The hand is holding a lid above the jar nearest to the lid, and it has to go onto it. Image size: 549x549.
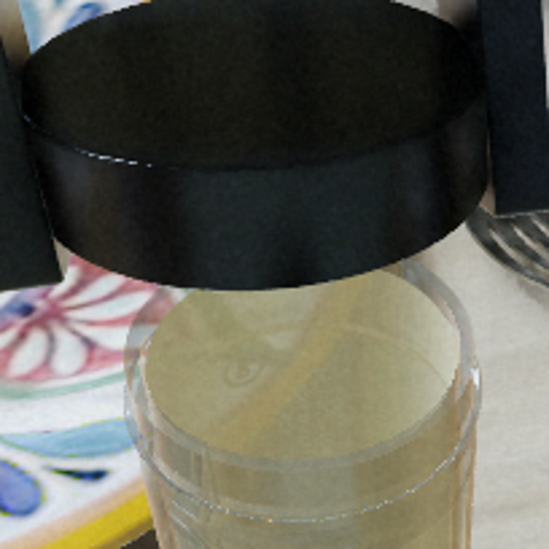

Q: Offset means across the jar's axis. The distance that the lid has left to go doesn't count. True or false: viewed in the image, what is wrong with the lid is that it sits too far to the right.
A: False
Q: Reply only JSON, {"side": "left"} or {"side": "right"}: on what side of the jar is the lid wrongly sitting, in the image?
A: {"side": "left"}
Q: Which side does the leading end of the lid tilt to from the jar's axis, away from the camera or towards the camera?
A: towards
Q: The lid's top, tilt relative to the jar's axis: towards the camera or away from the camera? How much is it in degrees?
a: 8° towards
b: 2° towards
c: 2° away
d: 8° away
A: d
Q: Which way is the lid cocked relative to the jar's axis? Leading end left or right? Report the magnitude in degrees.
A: right, 1°
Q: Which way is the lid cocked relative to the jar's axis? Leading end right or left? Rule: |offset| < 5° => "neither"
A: neither
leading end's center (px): (269, 173)
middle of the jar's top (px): (303, 342)
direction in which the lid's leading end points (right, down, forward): [-0.03, 0.77, 0.63]
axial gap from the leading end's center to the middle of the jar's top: 26.4 mm
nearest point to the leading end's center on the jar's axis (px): (288, 174)
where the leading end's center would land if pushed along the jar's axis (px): (286, 342)
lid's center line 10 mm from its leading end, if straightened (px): (261, 96)
